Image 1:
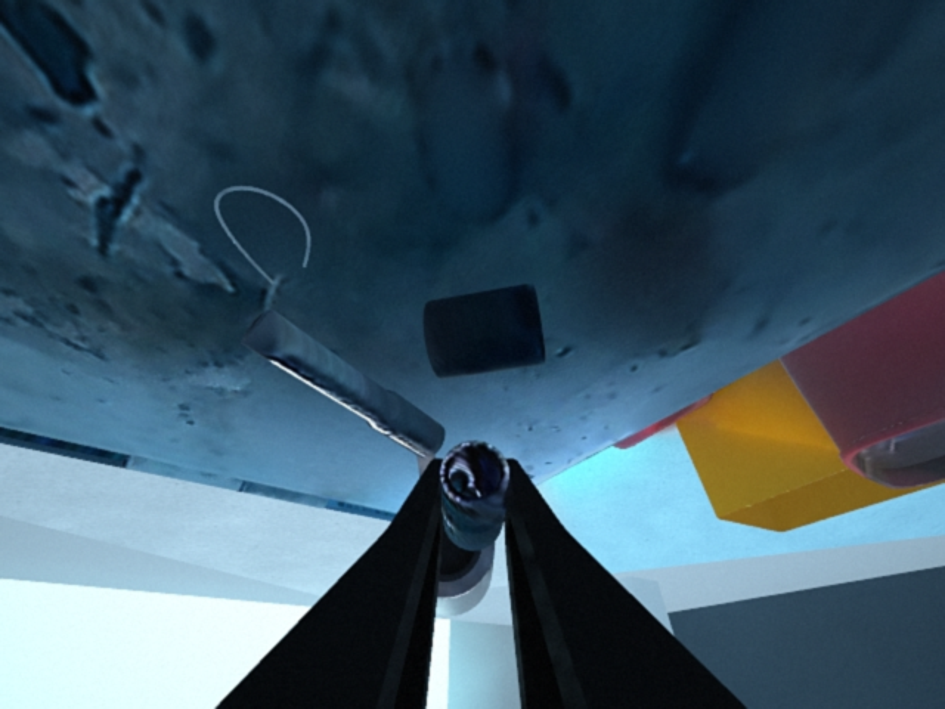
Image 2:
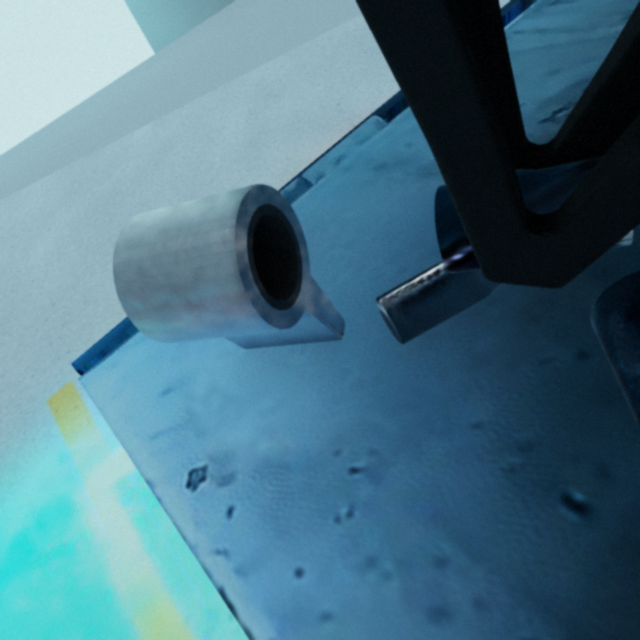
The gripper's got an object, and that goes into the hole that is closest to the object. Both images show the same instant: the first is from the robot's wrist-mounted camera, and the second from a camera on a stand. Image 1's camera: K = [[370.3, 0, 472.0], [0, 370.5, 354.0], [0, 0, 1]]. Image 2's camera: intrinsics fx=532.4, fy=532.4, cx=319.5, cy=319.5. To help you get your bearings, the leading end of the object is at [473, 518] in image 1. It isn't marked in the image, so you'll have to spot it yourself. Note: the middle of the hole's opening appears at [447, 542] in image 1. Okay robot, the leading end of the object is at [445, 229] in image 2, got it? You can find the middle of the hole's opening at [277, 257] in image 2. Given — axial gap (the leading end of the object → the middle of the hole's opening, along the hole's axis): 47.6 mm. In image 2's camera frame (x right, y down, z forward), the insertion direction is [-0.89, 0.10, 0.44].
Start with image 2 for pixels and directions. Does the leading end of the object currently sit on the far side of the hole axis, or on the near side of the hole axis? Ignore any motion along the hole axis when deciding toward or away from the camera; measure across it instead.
Near side
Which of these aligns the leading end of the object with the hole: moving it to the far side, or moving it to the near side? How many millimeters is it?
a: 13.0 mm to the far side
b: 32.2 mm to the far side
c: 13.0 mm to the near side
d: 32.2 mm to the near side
a
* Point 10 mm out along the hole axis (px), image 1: [445, 534]
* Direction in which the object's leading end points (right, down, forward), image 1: [-0.01, 0.68, 0.74]
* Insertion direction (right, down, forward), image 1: [0.01, 0.68, 0.73]
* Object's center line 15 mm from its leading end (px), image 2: [523, 216]
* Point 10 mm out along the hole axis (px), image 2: [310, 251]
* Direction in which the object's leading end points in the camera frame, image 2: [-0.89, 0.09, 0.45]
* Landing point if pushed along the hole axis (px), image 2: [251, 264]
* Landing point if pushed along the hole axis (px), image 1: [474, 561]
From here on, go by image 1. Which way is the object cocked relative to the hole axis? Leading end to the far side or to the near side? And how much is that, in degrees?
0°
